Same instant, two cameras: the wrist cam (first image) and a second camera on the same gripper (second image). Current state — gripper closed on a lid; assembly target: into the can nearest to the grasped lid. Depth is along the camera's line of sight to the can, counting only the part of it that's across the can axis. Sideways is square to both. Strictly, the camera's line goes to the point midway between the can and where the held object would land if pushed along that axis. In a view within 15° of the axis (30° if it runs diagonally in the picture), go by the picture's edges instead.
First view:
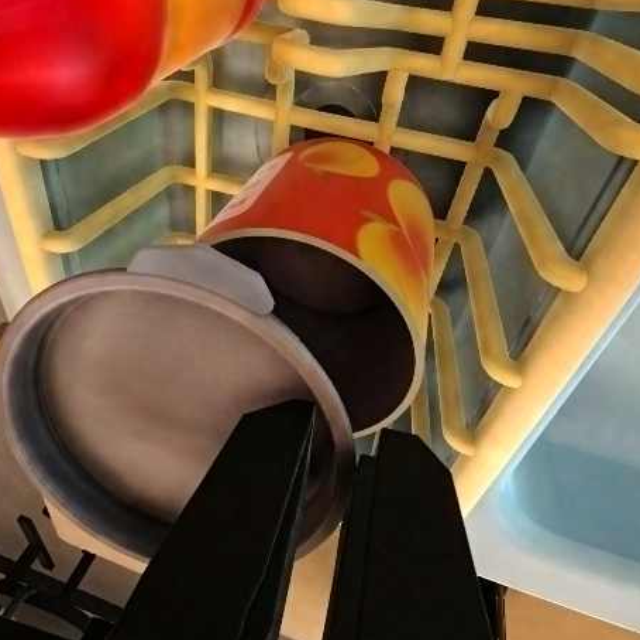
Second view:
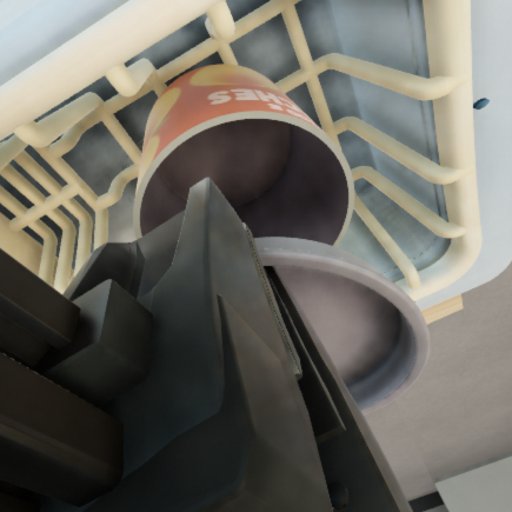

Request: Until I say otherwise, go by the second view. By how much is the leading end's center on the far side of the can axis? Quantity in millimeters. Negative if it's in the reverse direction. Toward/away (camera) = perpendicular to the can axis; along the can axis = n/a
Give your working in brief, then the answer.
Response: The second view: leading end at (273, 331), can at (248, 222)
The first view: leading end at (181, 419), can at (281, 350)
Let g be the gap along the axis, d the offset away from the second view's camera, and s the offset to the right in the second view
s ≈ -2.0 mm
In the second view it looks 27.1 mm out along the axis: 0.59 g + 0.8 d + 0.01 s = 27.1
In the first view it looks -11.8 mm across the axis (right is positive): -1.0 d - 0.01 s = -11.8
Solving: g = 29.9 mm, d = 11.8 mm
Answer: 11.8
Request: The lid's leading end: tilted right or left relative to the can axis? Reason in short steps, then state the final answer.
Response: Leading end at (273, 331)
10 mm back along its center line: (273, 368)
If it were straight, that would be at (284, 367)
The difference has a component of 10.7 px left
At about 4.51 px/mm, that's 10.7 / 4.51 = 2.4 mm
Its tail end leans asin(2.4 / 10) = 14° that way, so its leading end points right
Answer: right
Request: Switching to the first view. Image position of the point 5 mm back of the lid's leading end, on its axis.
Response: (171, 436)
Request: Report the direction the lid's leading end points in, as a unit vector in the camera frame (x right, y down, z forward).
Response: [0.22, -0.45, 0.87]
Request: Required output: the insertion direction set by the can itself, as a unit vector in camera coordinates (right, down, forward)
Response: [0.32, -0.61, 0.72]
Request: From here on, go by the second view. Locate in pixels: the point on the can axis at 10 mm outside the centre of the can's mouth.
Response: (254, 243)
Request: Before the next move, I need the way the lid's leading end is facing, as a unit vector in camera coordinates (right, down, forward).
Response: [0.07, -0.63, 0.77]
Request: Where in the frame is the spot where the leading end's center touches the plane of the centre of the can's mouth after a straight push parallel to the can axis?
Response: (250, 254)
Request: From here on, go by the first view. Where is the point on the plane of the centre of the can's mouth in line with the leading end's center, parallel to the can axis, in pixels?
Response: (238, 323)
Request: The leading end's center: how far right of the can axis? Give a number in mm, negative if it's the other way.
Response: -12.0
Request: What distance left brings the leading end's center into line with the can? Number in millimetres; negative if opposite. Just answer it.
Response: -12.0
